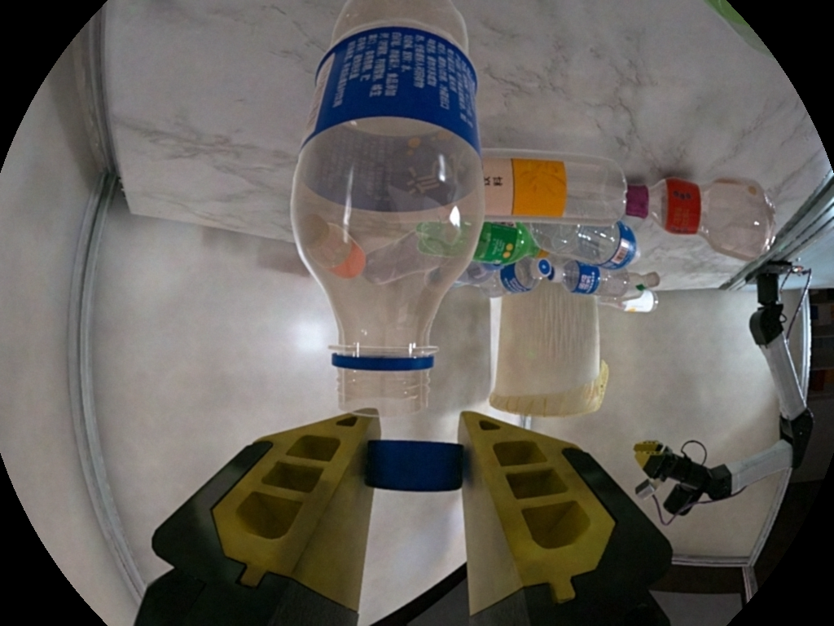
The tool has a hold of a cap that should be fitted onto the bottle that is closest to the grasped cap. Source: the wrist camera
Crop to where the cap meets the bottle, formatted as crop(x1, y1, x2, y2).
crop(290, 360, 530, 600)
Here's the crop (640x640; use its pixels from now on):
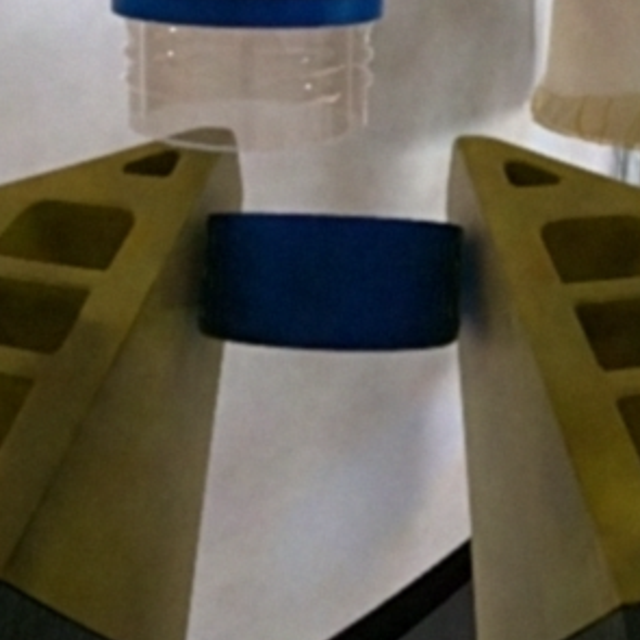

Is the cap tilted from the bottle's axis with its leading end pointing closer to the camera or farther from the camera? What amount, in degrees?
farther, 25°

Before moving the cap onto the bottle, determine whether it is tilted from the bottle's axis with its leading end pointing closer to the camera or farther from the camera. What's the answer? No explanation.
farther

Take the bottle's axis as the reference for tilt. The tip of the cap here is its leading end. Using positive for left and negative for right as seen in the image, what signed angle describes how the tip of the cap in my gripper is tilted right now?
-2°

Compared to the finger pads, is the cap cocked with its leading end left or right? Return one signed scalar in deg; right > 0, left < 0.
1
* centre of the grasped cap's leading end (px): (329, 226)
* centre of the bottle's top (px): (246, 122)
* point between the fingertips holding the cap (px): (333, 170)
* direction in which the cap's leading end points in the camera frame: [0.04, -0.87, 0.50]
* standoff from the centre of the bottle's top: 11.0 mm
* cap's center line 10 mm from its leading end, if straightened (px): (327, 309)
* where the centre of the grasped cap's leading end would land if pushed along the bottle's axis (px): (333, 128)
